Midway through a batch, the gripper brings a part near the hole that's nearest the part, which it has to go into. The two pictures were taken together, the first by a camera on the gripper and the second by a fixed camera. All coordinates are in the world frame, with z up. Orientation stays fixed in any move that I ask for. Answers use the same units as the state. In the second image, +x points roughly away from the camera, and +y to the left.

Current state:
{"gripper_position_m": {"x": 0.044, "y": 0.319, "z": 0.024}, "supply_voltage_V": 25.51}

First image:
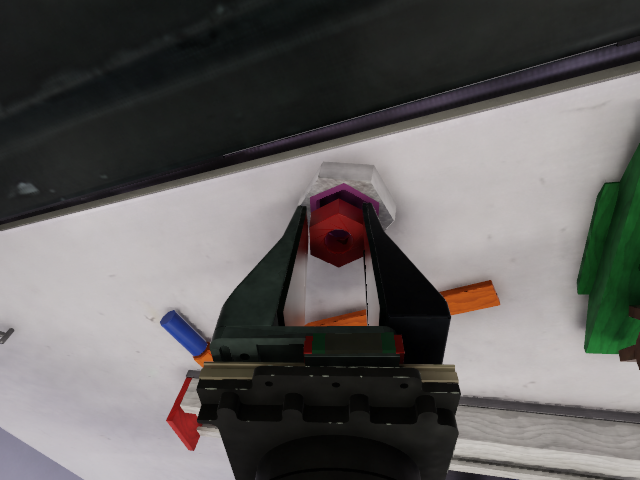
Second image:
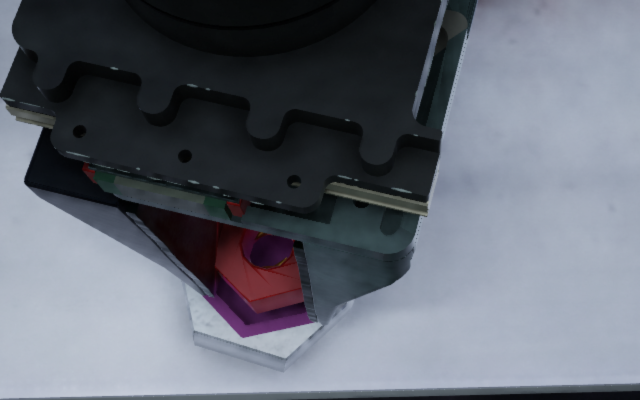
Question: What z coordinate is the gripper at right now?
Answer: 0.024

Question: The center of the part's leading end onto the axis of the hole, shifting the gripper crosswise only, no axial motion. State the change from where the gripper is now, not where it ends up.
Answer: {"x": -0.002, "y": 0.002, "z": 0.000}
